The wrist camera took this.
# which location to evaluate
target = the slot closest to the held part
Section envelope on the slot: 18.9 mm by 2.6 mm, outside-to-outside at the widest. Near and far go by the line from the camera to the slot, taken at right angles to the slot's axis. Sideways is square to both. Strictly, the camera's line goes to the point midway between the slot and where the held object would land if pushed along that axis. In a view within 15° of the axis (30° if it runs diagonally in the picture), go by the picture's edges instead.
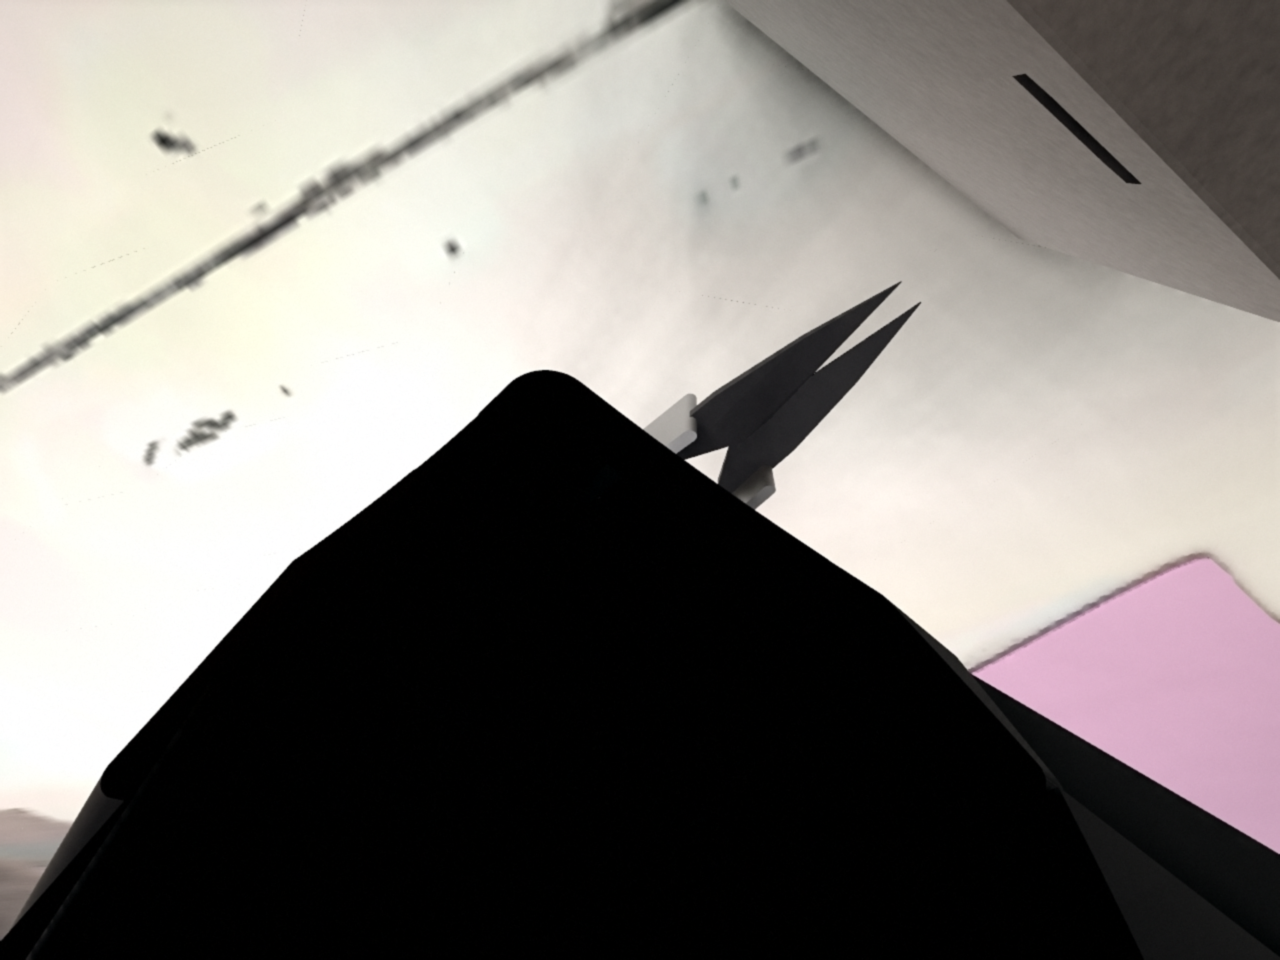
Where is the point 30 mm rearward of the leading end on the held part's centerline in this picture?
[737, 436]
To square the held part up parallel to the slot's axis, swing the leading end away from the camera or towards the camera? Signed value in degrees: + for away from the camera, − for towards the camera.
1.1
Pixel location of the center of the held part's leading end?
[911, 291]
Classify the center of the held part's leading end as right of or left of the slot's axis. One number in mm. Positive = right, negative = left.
-2.3
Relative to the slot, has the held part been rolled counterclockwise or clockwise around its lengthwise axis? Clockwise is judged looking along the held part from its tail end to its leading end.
Clockwise
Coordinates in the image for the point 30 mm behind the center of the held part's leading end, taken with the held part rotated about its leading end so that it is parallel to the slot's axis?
[763, 464]
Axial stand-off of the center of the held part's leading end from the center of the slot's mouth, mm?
19.3 mm
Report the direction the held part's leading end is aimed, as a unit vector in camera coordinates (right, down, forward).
[0.60, -0.55, -0.58]
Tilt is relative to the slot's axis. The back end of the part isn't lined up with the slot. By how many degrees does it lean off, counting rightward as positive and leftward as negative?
-11.6°
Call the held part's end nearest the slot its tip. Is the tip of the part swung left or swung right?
It's swung right.
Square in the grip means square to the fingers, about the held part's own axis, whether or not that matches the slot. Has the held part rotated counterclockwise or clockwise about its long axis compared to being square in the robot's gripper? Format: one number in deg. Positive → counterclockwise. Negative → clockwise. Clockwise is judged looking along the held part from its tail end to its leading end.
-11.8
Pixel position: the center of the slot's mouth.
[1079, 132]
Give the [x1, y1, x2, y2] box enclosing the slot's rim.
[1014, 73, 1139, 184]
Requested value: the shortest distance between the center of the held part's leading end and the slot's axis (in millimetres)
2.3 mm
